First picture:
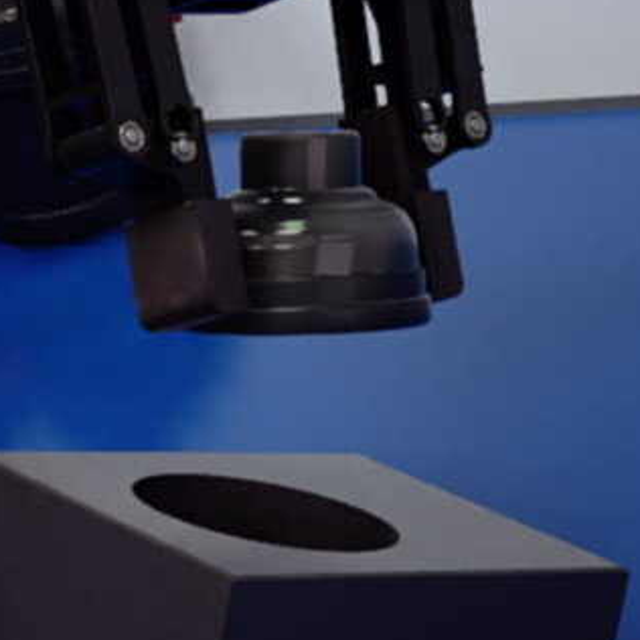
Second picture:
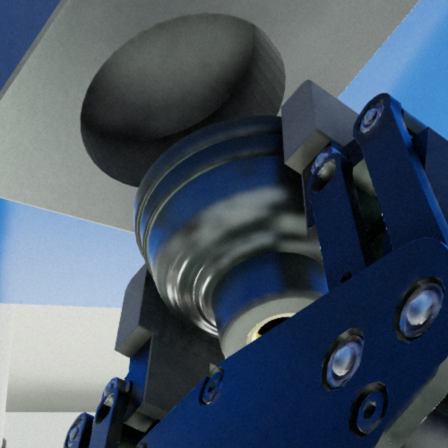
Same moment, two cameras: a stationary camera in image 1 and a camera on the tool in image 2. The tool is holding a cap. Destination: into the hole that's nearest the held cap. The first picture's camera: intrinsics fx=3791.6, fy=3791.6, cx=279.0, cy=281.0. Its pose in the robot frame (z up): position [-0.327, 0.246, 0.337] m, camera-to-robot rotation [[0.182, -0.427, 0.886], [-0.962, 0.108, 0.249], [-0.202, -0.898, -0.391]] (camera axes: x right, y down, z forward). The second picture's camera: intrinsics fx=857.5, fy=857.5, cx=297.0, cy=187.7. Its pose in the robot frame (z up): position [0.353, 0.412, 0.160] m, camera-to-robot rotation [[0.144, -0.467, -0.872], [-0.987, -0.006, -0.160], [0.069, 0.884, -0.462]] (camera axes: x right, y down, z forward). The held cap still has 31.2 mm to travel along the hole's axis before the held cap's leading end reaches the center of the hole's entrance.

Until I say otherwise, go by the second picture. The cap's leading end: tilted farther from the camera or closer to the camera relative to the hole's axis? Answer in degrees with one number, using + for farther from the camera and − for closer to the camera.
8
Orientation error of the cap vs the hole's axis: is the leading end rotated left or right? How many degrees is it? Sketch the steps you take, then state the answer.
Leading end at (247, 205)
20 mm back along its center line: (268, 284)
If it were straight, that would be at (294, 284)
The difference has a component of 22.4 px left
At about 6.01 px/mm, that's 22.4 / 6.01 = 3.7 mm
Its tail end leans asin(3.7 / 20) = 11° that way, so its leading end points right
Answer: 11° right
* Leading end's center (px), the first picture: (304, 325)
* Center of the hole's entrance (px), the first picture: (266, 511)
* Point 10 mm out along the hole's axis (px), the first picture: (277, 452)
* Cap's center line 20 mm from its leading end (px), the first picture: (301, 202)
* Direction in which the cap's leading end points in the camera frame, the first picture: [0.02, 1.00, 0.06]
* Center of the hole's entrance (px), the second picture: (187, 107)
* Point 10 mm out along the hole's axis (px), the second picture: (205, 137)
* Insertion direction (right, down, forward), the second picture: [-0.43, -0.65, 0.63]
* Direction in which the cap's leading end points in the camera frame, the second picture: [-0.22, -0.65, 0.73]
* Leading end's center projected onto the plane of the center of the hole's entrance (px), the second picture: (188, 104)
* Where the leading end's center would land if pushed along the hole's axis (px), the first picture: (268, 511)
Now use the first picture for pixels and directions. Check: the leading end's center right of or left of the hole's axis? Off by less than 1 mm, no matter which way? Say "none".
none
